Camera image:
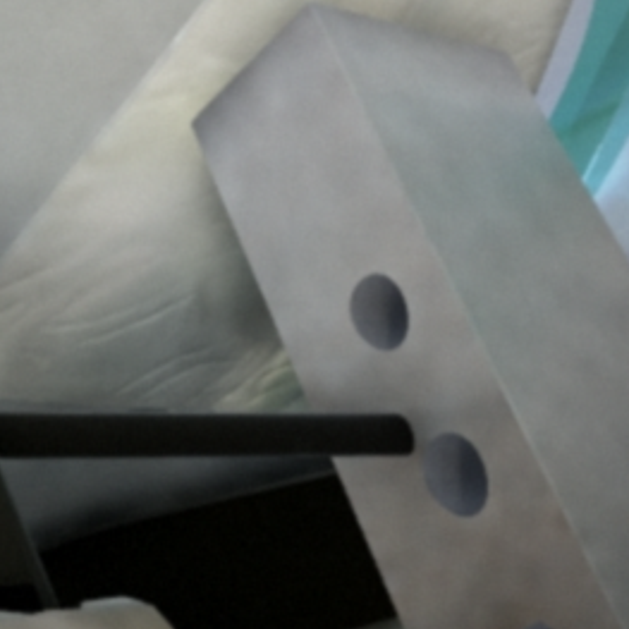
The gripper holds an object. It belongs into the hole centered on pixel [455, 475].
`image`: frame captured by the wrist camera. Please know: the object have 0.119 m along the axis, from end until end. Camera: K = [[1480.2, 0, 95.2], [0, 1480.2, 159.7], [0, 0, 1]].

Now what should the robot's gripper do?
Shift the object 4.5 mm toward the bottom of the picture and 7.0 mm nearer to the camera. Then slide it straight in.
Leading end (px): (399, 435)
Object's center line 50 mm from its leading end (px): (48, 436)
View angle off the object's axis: 39°
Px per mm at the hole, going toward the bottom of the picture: 9.5
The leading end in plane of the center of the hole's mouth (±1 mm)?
Yes
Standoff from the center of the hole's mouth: 0.3 mm
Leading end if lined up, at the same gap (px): (453, 475)
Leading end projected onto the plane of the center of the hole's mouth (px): (401, 435)
